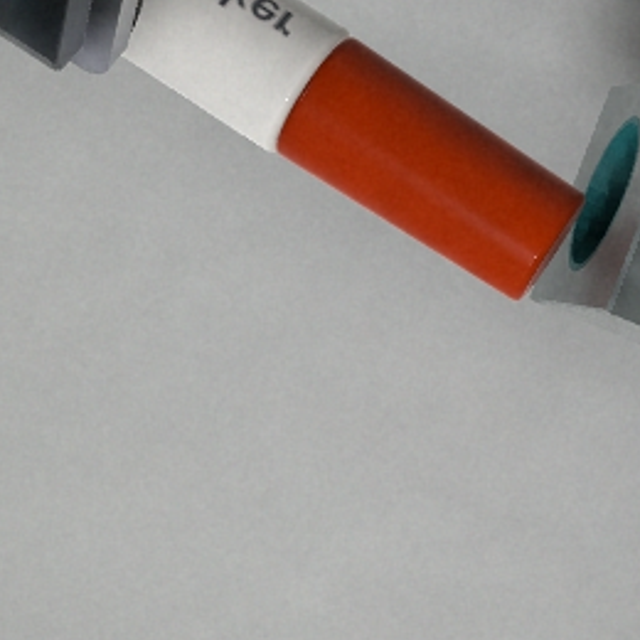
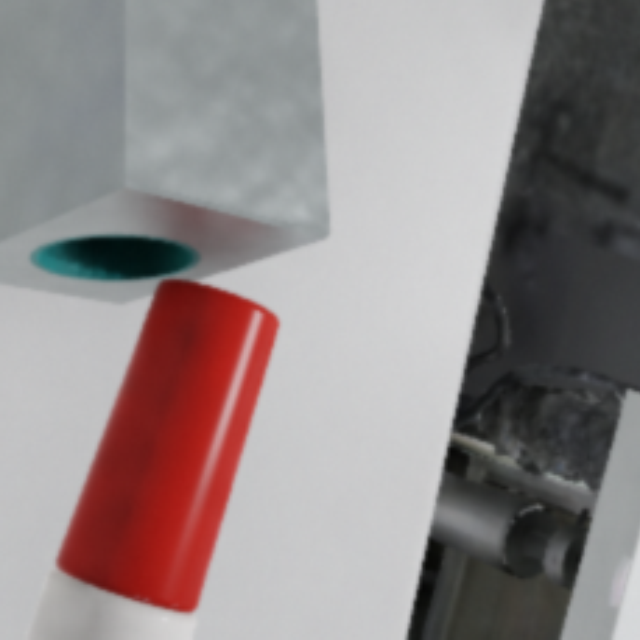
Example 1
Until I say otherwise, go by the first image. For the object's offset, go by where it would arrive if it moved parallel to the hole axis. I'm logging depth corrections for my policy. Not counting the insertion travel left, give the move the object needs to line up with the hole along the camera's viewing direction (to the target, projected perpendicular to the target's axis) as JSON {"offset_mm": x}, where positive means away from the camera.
{"offset_mm": 8.9}

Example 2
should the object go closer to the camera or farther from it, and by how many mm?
farther from the camera, 8.9 mm

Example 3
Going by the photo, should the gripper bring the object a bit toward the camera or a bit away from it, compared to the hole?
A bit away from the camera, 8.9 mm.

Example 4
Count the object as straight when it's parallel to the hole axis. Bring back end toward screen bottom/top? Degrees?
Toward screen bottom, 11°

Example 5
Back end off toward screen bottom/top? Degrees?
Toward screen top, 11°

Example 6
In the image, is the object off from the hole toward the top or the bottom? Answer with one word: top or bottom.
bottom

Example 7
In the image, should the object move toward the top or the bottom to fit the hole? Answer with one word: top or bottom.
top

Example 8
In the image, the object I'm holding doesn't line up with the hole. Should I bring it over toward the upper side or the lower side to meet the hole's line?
upper

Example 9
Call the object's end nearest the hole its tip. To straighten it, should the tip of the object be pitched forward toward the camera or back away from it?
The tip should be pitched back away from the camera.
